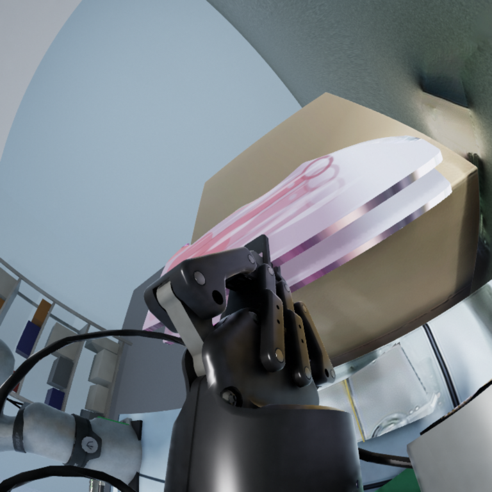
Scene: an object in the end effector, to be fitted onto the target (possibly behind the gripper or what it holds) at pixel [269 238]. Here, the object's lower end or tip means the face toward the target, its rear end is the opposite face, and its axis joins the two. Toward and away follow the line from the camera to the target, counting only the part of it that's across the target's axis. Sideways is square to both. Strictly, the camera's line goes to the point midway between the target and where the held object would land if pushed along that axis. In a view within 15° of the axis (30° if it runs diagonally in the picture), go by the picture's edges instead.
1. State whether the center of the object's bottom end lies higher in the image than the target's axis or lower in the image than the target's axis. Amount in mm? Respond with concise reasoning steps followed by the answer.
Lower end at (258, 228), target at (269, 238)
Gap along the axis ≈ 15.5 mm
Pushed straight on, it lands at (269, 239)
Its miss has a component of 0.9 px down in the image
Scale that way ≈ 1.12 px/mm
Offset = 0.9 / 1.12 = 0.8 mm
=> 0.8 mm lower
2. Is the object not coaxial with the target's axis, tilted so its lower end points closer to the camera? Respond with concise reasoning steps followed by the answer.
If it were straight, the object would be seen about 59° from end-on
It's seen about 63° from end-on
Its rear end leans 63 - 59 = 4° farther from the camera, so its lower end points closer to the camera
=> Yes
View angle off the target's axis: 56 degrees
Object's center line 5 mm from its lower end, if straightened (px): (254, 225)
